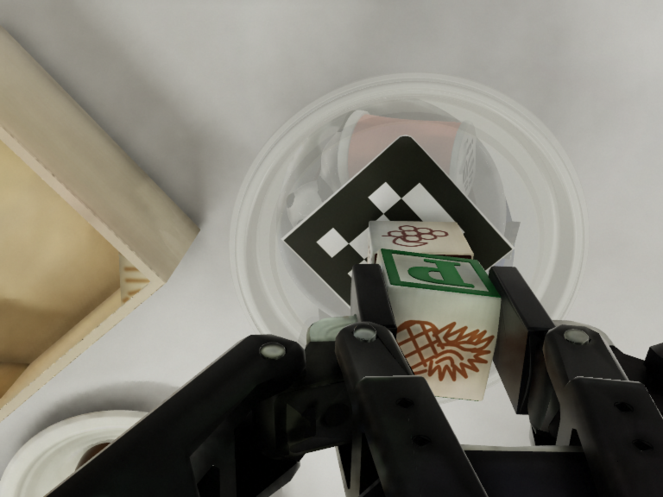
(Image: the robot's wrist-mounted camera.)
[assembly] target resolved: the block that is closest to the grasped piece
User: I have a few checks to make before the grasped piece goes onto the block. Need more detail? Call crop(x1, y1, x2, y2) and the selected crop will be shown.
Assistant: crop(360, 200, 530, 370)
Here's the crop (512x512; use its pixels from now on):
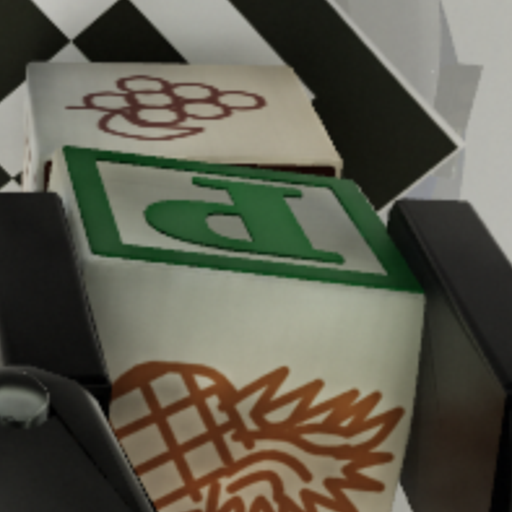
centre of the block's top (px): (181, 296)
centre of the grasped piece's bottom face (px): (180, 301)
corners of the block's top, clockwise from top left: (36, 153), (346, 159), (318, 431), (26, 425)
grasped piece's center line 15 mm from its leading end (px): (205, 365)
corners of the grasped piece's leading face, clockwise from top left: (54, 141), (358, 178), (300, 453), (10, 420)
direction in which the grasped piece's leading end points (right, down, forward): [-0.01, -0.31, 0.95]
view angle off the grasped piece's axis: 24°
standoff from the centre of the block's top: 2.3 mm
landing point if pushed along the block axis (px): (178, 291)
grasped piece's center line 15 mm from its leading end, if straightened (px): (199, 373)
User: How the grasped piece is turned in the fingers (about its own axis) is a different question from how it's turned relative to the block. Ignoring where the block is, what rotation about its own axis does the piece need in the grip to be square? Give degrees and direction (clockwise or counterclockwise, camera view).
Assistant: 6° counterclockwise
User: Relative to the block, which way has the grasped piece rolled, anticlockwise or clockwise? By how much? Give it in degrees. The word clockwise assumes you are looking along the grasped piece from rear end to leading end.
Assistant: 7° clockwise
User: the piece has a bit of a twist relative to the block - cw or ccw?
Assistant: cw
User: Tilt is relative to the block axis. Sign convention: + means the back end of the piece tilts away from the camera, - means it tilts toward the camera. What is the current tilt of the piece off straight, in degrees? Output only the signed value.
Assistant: -2
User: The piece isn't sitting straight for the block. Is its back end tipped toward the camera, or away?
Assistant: Toward
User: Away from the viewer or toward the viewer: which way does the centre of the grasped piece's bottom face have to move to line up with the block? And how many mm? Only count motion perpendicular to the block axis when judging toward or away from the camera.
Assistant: 0.6 mm away
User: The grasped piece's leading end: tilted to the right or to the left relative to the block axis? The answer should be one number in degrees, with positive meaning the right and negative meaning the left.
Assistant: -2
